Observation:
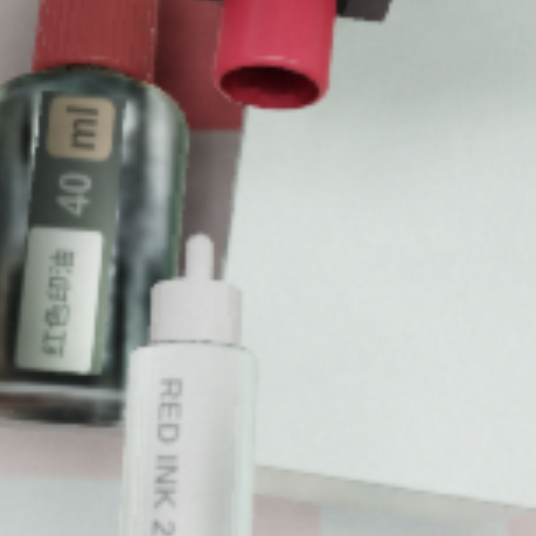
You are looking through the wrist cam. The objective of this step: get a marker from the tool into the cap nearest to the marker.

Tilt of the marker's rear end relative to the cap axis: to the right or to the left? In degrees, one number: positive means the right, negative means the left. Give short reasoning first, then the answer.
Leading end at [200, 234]
30 mm back along its center line: [187, 490]
If it were straight, that would be at [167, 489]
The difference has a component of 20.0 px to the right
At about 8.91 px/mm, that's 20.0 / 8.91 = 2.2 mm
Its rear end leans asin(2.2 / 30) = 4° that way, so its leading end points to the left
Final answer: 4

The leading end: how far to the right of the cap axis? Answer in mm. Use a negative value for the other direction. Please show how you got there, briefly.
Leading end at [200, 234], cap at [269, 88]
Gap along the axis ≈ 19.1 mm
Pushed straight in, it lands at [219, 81]
Its miss has a component of 50.4 px to the left
Scale that way ≈ 8.36 px/mm
Offset = 50.4 / 8.36 = 6.0 mm
Final answer: -6.0
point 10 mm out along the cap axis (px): [260, 167]
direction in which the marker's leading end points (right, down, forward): [0.05, -0.98, 0.19]
